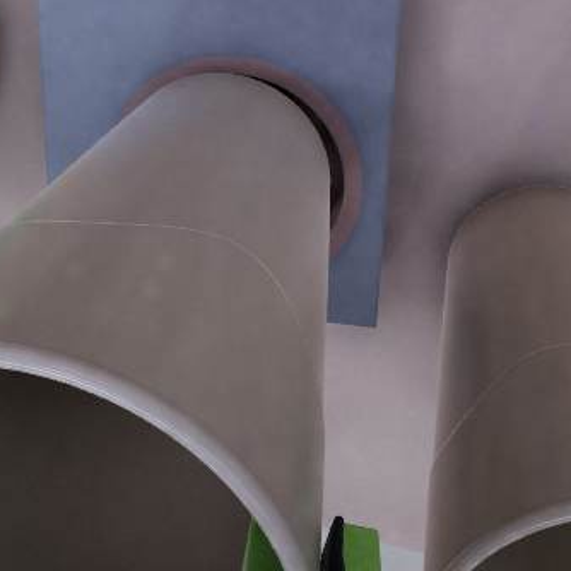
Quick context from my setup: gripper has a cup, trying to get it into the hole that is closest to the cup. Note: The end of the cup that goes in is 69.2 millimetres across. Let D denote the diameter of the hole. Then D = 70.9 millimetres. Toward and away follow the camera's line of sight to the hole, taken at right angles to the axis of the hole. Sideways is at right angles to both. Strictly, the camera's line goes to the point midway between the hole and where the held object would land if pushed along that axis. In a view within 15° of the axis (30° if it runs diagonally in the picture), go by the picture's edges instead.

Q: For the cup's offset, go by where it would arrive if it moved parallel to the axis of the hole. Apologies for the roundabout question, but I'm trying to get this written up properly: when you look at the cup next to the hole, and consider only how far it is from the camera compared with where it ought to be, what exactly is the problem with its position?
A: It's too close to the camera
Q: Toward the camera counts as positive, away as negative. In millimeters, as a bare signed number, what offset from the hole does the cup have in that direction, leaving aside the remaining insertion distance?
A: 3.5
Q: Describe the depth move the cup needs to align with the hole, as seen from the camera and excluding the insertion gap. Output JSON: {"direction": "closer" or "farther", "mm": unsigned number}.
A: {"direction": "farther", "mm": 3.5}
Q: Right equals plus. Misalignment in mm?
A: -3.3 mm
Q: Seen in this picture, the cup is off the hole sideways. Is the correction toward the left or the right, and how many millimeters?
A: Toward the right, 3.3 mm
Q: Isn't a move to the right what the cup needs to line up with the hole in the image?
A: Yes
